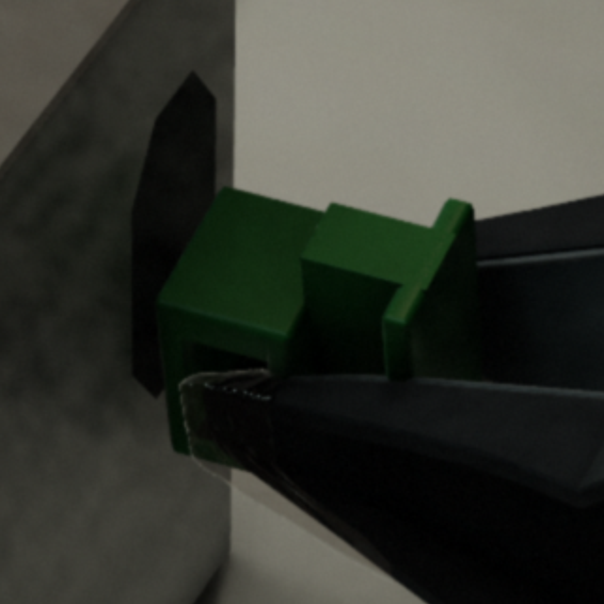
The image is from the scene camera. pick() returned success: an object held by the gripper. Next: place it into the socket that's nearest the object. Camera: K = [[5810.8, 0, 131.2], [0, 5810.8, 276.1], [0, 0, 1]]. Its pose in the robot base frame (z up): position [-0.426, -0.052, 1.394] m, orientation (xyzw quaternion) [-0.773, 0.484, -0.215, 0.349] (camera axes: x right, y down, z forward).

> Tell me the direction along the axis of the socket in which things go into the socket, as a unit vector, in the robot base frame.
[0.00, 1.00, 0.00]

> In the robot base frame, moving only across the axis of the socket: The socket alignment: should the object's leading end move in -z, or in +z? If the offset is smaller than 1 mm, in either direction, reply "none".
+z

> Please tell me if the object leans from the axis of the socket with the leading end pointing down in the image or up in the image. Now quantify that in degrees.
down, 3°

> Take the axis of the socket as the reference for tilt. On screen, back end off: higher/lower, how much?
Higher, 3°

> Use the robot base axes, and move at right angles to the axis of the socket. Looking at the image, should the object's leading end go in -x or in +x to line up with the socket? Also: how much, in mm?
+x, 3.2 mm

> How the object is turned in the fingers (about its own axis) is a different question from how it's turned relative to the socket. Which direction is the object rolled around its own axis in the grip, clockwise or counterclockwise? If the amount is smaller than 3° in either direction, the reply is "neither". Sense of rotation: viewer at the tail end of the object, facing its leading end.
counterclockwise

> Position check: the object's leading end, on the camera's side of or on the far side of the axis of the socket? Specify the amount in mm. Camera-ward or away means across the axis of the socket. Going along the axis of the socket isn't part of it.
far side, 4.1 mm

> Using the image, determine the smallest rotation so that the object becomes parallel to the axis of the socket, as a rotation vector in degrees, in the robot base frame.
[2, 0, -2]
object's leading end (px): (194, 317)
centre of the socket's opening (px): (174, 237)
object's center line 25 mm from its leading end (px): (382, 368)
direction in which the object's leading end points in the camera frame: [-0.91, -0.24, 0.33]
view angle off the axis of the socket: 71°
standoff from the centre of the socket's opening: 4.3 mm
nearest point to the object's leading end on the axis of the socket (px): (205, 247)
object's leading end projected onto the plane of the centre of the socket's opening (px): (163, 307)
